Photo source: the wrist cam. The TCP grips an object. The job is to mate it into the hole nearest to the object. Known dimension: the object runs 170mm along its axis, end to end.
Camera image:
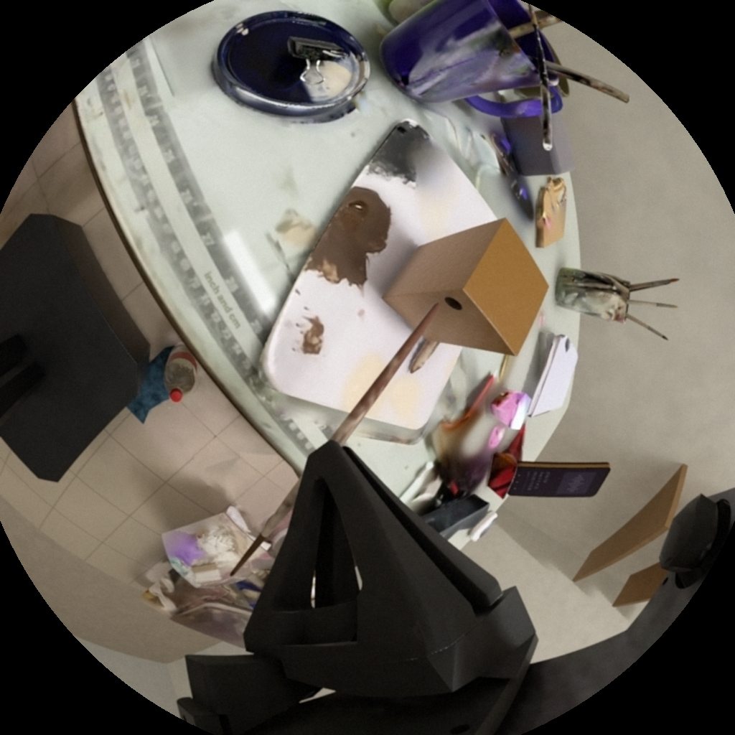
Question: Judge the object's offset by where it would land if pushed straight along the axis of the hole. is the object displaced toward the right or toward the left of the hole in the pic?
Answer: toward the left

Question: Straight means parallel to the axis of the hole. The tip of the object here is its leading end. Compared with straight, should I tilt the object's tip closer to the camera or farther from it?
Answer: Farther from the camera.

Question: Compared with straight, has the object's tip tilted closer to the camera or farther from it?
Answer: Closer to the camera.

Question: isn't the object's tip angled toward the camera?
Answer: yes

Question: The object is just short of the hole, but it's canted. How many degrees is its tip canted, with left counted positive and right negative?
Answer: -2.4°
